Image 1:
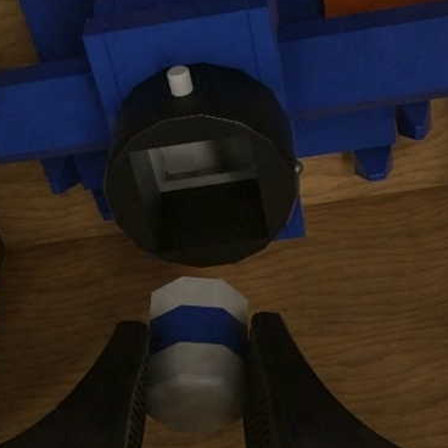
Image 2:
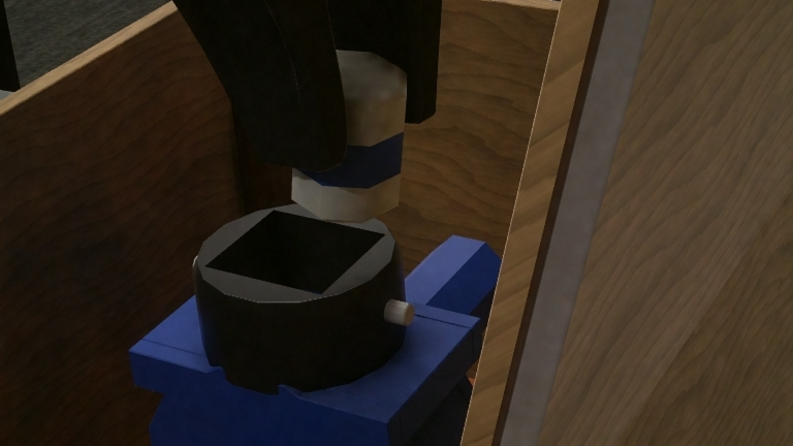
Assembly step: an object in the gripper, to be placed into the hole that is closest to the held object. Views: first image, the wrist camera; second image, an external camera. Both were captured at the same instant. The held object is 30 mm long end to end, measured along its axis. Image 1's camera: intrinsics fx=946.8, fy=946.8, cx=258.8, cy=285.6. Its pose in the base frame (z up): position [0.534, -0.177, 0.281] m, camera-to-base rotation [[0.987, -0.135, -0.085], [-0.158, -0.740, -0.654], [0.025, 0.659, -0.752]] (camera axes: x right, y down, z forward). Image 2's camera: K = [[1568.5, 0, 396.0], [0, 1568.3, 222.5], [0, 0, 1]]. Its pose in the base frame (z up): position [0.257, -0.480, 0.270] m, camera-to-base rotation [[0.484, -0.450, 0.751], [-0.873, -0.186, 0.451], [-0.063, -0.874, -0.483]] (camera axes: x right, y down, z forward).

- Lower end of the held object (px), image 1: (198, 301)
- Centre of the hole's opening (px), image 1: (201, 196)
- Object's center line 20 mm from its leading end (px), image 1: (196, 372)
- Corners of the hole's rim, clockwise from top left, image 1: (127, 152), (249, 133), (269, 237), (157, 253)
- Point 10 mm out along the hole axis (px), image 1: (200, 222)
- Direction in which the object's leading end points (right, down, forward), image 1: [-0.02, -0.77, 0.64]
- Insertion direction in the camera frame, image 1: [-0.03, -0.66, 0.75]
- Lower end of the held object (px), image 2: (345, 198)
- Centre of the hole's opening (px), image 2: (296, 250)
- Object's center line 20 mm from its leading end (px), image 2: (349, 116)
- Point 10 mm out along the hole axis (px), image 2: (291, 210)
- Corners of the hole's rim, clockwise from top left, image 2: (203, 266), (273, 209), (386, 234), (321, 295)
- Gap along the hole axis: 18 mm
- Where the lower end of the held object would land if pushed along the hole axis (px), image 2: (352, 273)
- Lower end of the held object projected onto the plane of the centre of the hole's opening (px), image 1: (200, 252)
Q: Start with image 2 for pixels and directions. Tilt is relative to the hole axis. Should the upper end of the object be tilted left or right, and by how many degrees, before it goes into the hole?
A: Left, 7 degrees
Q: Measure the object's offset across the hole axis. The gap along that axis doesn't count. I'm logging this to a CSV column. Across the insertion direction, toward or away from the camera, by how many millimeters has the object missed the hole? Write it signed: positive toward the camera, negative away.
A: 12
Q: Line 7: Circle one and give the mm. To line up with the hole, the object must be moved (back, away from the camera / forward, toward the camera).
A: Back, away from the camera, 12 mm
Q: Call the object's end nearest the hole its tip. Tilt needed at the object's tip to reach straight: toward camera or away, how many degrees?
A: Toward, 7°
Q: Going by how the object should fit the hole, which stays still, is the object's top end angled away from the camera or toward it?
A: The top end is angled 7 degrees toward the camera.
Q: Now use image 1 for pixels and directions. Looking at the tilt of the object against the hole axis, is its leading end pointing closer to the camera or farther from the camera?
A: Closer
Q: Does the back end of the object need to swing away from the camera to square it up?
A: No
